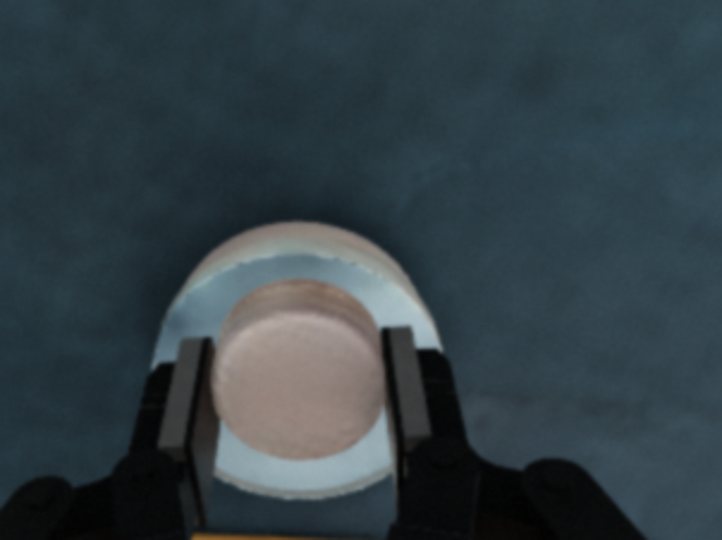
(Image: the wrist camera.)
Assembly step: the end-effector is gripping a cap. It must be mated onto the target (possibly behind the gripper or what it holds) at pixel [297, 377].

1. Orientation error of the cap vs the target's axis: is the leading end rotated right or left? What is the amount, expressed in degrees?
right, 1°
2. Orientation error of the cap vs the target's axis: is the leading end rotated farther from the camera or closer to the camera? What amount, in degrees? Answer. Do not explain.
farther, 1°
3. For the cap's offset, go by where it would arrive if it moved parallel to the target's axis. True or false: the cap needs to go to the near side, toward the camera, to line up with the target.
False
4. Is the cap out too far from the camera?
No
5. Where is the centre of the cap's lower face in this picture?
(299, 351)
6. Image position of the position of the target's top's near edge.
(300, 248)
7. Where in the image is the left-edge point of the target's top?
(154, 373)
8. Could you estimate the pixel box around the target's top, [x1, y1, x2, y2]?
[156, 249, 442, 490]
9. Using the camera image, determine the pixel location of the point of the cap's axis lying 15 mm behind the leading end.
(298, 386)
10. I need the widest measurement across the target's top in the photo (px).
287 px
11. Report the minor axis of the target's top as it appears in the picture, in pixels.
240 px
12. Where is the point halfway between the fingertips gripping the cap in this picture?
(298, 379)
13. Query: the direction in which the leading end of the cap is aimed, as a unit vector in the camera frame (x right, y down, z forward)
[0.08, -0.42, 0.91]
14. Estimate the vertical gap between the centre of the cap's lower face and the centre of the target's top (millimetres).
24 mm
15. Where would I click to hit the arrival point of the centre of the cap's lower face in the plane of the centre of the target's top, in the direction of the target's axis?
(300, 302)
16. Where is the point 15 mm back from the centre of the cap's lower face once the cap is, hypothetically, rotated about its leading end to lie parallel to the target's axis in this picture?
(298, 387)
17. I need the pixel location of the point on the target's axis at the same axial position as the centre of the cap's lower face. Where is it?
(295, 432)
